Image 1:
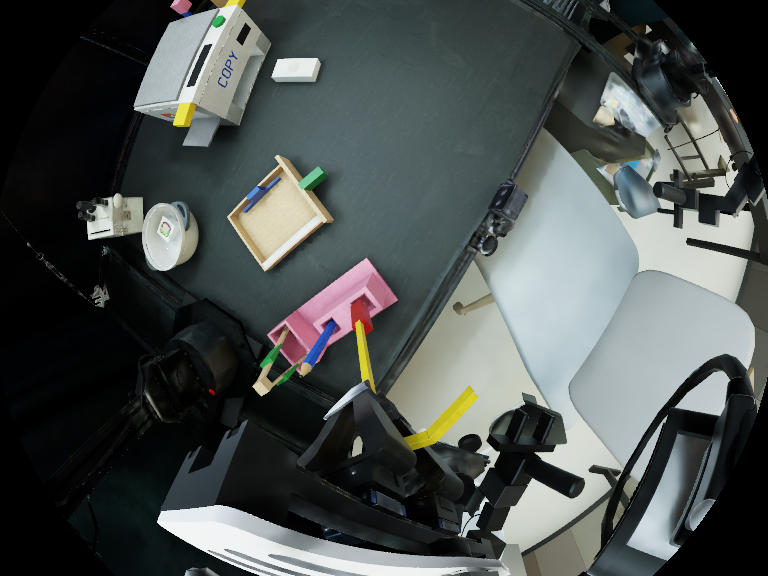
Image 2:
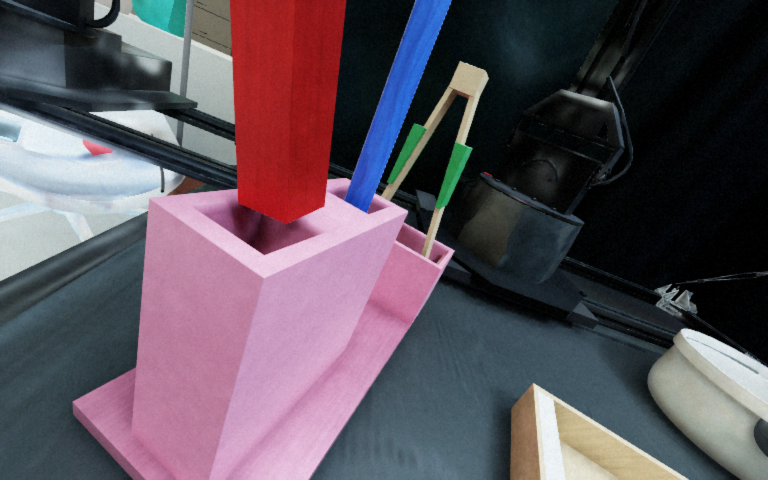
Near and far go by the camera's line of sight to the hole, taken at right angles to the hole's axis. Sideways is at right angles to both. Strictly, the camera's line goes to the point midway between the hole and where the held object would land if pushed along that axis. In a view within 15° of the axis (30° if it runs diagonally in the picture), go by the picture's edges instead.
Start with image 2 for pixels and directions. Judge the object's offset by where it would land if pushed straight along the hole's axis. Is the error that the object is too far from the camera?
Yes
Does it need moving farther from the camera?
No.
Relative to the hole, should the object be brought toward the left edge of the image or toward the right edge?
It should be brought toward the left edge.
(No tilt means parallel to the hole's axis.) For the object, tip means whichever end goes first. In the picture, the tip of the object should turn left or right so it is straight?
left
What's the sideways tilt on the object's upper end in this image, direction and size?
Left, 11°
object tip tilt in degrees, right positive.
11
